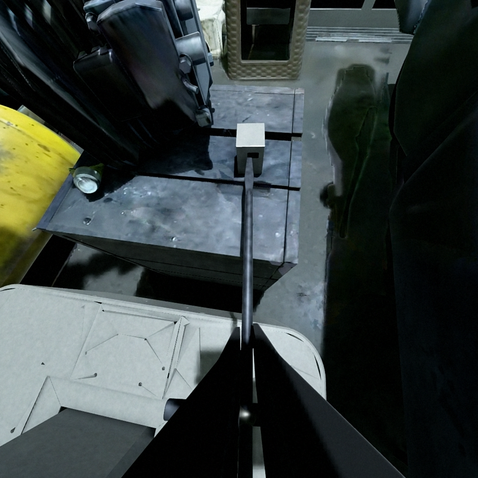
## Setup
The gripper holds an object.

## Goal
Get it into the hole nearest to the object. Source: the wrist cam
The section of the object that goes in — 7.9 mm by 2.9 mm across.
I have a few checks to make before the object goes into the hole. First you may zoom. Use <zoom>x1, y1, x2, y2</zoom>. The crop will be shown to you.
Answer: <zoom>180, 110, 280, 210</zoom>
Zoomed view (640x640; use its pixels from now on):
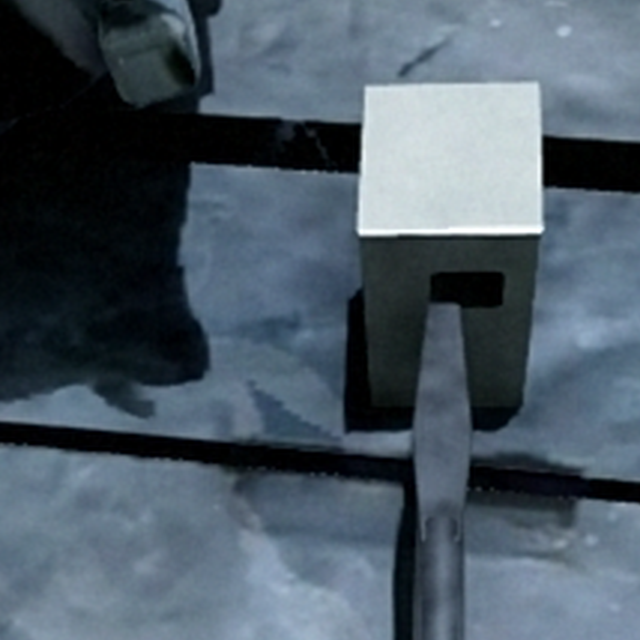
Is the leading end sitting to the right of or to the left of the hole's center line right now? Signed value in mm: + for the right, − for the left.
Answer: -3.7
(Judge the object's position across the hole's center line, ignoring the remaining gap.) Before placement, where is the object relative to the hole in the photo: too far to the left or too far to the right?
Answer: It's too far to the left.
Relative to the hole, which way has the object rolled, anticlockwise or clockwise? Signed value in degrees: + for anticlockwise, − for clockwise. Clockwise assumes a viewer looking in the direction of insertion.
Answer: -1
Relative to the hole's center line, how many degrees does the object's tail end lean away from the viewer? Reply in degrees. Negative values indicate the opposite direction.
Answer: -7
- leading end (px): (443, 305)
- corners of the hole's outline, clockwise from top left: (428, 272), (505, 271), (502, 307), (428, 308)
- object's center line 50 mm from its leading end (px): (440, 542)
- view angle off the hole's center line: 43 degrees
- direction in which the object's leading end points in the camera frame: [0.04, -0.88, 0.46]
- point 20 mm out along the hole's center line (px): (465, 387)
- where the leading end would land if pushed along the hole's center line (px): (443, 290)
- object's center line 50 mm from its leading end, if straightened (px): (438, 568)
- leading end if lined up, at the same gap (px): (466, 305)
